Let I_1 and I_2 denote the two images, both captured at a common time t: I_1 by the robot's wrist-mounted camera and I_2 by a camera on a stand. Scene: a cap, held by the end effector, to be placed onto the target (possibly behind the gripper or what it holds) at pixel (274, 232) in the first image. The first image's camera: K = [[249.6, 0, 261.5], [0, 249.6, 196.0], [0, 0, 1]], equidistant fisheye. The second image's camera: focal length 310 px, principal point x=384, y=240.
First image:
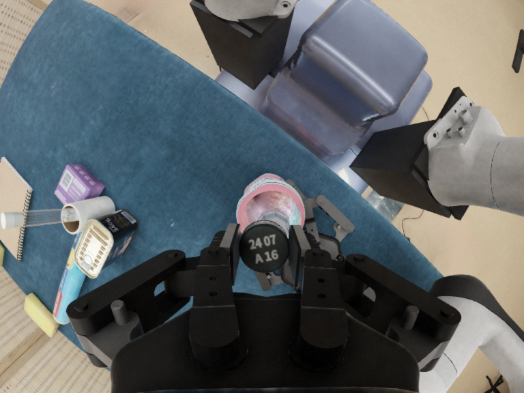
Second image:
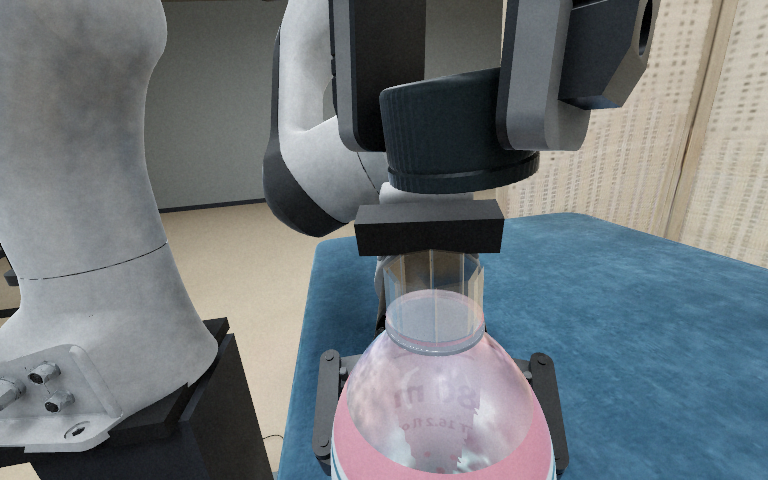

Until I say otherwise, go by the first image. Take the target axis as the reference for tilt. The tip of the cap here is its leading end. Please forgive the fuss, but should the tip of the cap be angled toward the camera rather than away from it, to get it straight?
Yes
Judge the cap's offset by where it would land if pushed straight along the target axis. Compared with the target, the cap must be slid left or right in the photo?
Right
